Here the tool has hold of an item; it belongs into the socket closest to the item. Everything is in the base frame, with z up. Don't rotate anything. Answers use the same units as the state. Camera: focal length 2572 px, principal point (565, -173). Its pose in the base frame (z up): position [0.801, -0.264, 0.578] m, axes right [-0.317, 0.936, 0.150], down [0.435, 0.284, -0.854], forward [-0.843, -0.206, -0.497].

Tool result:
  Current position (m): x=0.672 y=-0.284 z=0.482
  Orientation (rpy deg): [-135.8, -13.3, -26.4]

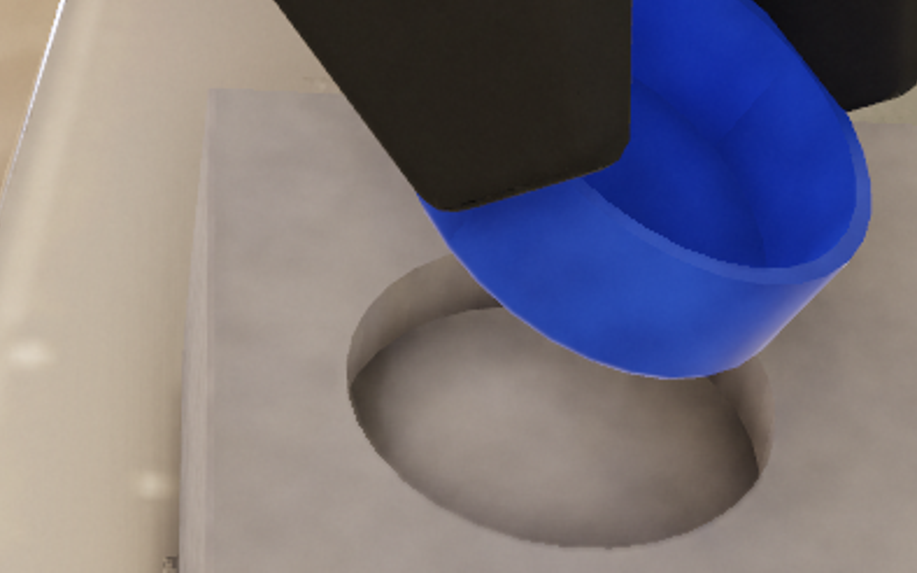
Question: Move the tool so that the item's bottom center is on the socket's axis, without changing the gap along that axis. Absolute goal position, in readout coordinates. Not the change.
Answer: x=0.660 y=-0.285 z=0.482
